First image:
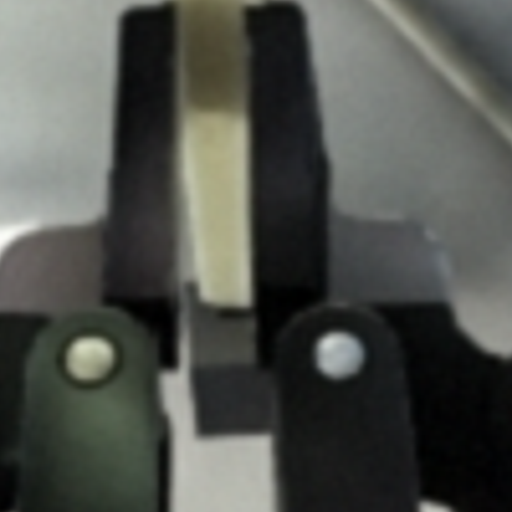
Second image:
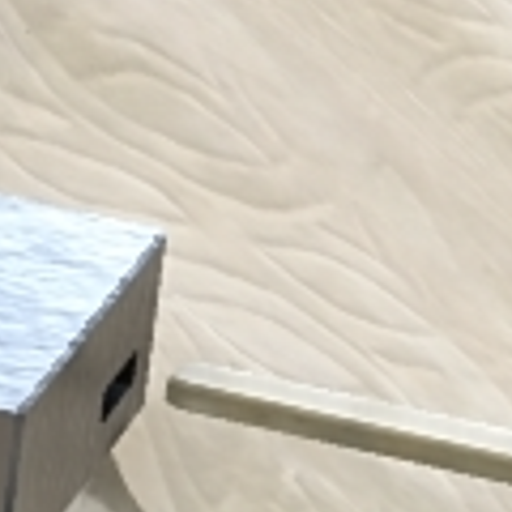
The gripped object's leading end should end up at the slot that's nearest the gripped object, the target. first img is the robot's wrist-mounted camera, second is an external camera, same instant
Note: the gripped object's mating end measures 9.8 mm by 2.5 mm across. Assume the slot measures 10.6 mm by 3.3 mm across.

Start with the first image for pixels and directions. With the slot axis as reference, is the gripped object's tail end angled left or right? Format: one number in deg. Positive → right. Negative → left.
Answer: 0
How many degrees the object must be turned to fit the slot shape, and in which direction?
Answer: 10° counterclockwise
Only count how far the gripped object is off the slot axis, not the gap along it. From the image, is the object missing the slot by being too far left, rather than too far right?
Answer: Yes
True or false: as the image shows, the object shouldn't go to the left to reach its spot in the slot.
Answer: True
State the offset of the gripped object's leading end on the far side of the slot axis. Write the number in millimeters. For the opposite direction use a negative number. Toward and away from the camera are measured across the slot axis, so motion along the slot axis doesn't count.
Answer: -0.1
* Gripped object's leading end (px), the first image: [228, 300]
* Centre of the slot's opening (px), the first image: [249, 308]
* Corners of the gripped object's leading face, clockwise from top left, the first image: [203, 290], [254, 296], [252, 310], [201, 304]
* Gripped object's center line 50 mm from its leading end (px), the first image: [223, 136]
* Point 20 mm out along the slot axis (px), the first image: [249, 254]
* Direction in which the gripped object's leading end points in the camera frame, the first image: [0.01, 0.62, 0.79]
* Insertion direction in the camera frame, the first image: [0.01, 0.61, 0.79]
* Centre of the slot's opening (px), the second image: [119, 386]
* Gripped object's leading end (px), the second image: [171, 381]
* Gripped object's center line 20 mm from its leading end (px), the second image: [404, 433]
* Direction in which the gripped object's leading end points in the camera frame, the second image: [-0.96, -0.21, 0.17]
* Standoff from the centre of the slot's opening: 3.6 mm
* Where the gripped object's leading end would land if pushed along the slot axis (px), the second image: [130, 372]
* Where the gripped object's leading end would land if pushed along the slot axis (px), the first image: [228, 309]
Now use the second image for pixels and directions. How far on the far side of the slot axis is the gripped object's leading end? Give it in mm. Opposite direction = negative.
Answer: +3.2
